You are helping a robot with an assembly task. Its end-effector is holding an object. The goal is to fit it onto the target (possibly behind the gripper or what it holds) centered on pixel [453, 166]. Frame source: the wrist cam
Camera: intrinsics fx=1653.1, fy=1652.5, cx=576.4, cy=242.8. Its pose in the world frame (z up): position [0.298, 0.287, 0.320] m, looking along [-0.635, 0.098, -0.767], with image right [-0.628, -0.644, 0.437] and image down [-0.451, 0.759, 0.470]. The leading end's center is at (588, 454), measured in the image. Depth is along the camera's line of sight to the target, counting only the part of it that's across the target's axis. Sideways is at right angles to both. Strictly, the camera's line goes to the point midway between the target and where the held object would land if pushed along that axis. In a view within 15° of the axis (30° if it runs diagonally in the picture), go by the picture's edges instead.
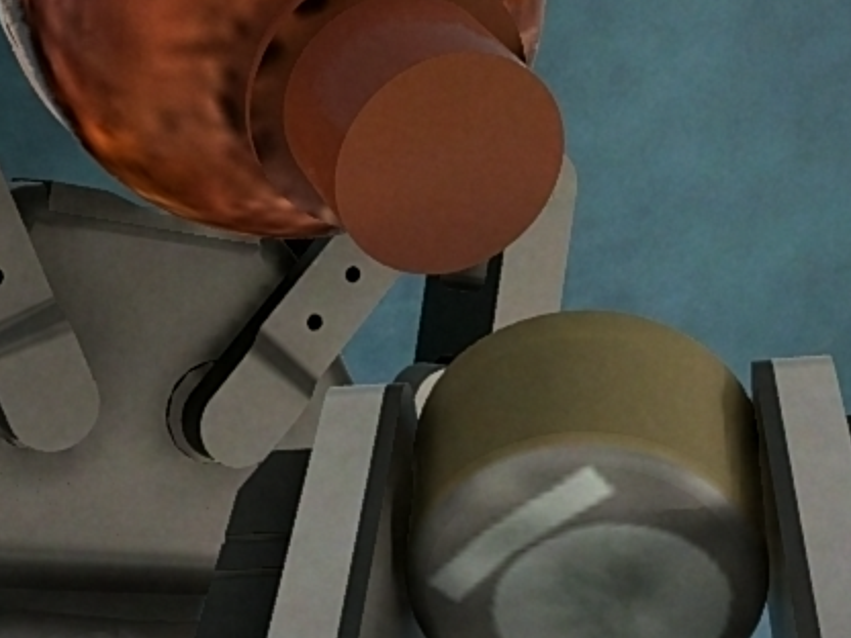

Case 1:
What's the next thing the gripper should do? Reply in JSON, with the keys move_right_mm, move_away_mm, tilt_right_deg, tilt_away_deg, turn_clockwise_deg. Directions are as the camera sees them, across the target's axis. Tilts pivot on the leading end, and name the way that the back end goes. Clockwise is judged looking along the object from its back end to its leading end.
{"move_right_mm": 7.4, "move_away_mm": -9.3, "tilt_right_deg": 22, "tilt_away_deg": 16, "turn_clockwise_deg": 0}
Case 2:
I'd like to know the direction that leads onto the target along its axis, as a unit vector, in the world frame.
[0.00, 0.00, -1.00]
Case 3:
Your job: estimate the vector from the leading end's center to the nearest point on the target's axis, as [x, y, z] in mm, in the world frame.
[7.3, -9.3, 0.0]
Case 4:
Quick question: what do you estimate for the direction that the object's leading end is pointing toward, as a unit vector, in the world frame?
[-0.33, -0.31, -0.89]
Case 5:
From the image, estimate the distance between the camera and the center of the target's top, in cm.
16.8 cm
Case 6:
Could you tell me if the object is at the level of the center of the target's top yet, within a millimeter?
no
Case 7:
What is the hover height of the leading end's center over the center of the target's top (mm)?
34.2
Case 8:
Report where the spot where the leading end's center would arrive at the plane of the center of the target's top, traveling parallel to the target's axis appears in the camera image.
(443, 268)
